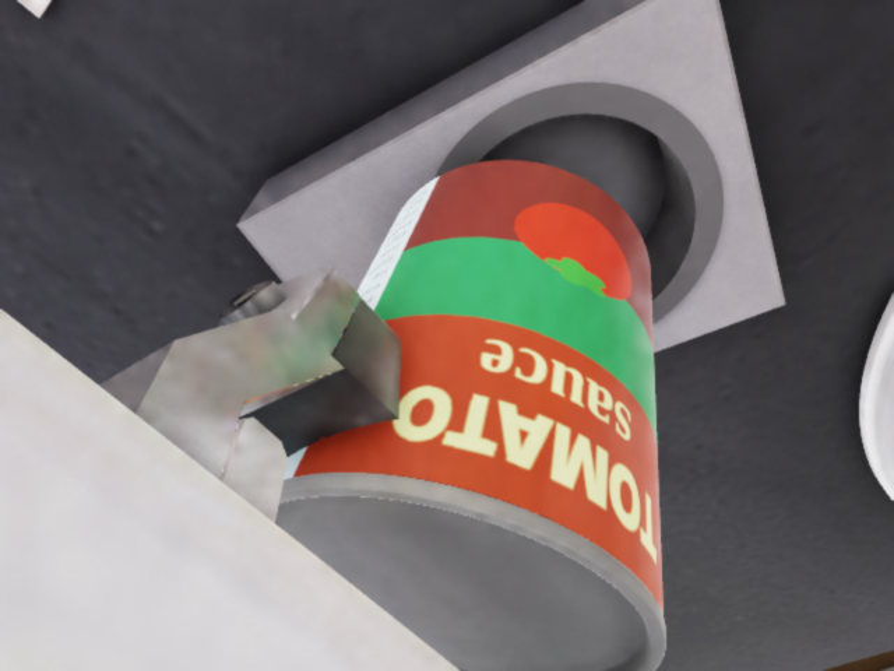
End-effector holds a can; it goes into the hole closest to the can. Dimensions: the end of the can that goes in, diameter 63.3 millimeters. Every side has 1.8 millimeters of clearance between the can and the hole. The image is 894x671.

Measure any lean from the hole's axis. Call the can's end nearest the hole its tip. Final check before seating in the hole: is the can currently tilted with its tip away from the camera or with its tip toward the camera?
It is tilted with its tip 3° toward the camera.

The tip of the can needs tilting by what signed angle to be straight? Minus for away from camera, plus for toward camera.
-3°

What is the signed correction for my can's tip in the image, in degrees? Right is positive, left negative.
-14°

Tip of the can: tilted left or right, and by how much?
Right by 14°

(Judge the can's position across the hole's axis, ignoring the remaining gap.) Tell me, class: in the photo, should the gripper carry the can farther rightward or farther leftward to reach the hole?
It should carry it farther rightward.

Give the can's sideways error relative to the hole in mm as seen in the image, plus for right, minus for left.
-16 mm

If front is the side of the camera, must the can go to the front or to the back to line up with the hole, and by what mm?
To the back, 5 mm.

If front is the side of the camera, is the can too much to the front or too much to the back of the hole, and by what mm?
Too much to the front, 5 mm.

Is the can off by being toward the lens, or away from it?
Toward the lens, 5 mm.
